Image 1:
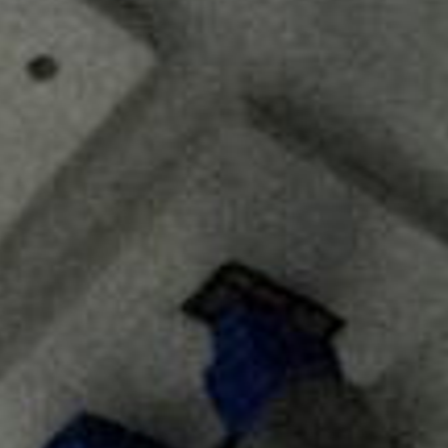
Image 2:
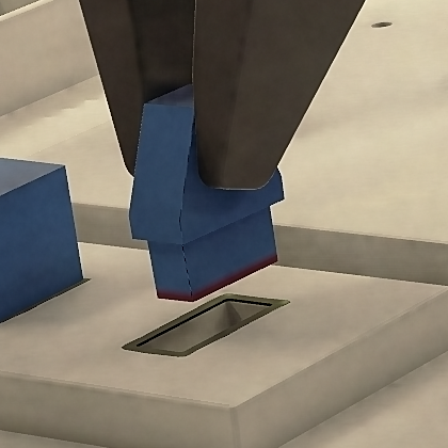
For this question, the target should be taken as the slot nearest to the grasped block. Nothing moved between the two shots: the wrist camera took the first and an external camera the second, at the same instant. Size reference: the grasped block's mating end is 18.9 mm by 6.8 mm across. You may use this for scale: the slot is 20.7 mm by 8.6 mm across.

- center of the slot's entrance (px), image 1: (266, 315)
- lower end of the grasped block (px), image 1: (272, 333)
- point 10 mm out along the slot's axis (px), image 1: (279, 365)
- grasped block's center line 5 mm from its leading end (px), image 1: (279, 359)
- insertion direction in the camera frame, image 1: [-0.19, -0.67, 0.71]
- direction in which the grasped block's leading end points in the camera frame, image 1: [-0.18, -0.68, 0.71]
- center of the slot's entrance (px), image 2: (204, 324)
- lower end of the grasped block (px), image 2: (217, 280)
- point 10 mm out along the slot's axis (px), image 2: (195, 255)
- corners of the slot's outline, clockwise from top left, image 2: (133, 346), (227, 297), (275, 303), (181, 352)
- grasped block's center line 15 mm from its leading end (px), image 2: (202, 175)
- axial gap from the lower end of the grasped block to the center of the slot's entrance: 6.1 mm
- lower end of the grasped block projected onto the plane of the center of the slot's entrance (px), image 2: (223, 321)
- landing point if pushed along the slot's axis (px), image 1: (265, 303)
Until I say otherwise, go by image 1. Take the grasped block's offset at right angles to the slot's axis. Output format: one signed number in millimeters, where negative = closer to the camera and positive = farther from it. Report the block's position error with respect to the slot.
-2.5
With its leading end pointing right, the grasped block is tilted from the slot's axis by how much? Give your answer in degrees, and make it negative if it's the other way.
0.9
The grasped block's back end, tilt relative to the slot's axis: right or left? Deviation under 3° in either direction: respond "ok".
ok
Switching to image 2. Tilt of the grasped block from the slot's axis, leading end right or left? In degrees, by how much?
0.7° right
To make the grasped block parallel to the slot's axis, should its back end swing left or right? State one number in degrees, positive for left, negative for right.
-0.7
